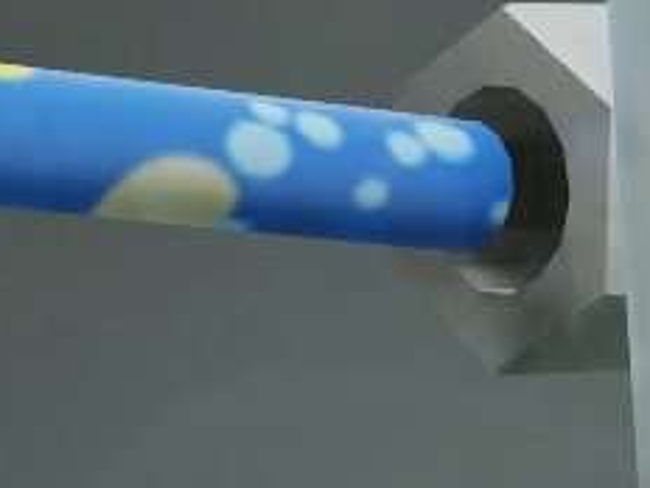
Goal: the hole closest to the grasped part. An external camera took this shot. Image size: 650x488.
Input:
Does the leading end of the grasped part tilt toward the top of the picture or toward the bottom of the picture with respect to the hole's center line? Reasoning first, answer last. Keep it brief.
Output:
Leading end at (465, 187)
30 mm back along its center line: (47, 140)
If it were straight, that would be at (12, 193)
The difference has a component of 52.0 px toward the top of the picture
At about 20.55 px/mm, that's 52.0 / 20.55 = 2.5 mm
Its tail end leans asin(2.5 / 30) = 5° that way, so its leading end points toward the bottom of the picture
Answer: Down
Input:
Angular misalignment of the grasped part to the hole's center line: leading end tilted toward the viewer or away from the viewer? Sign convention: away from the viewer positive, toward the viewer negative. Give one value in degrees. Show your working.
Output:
If it were straight, the grasped part would be seen about 47° from end-on
It's seen about 43° from end-on
Its tail end leans 47 - 43 = 4° toward the viewer, so its leading end points away from the viewer
Answer: 4
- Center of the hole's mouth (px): (497, 189)
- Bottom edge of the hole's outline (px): (500, 294)
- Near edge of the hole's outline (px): (570, 188)
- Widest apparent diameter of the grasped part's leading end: 132 px
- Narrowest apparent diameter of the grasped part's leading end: 97 px
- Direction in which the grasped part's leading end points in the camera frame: [0.76, 0.13, 0.64]
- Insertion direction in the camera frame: [0.81, 0.04, 0.58]
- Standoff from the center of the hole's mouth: 2.1 mm
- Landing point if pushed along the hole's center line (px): (495, 186)
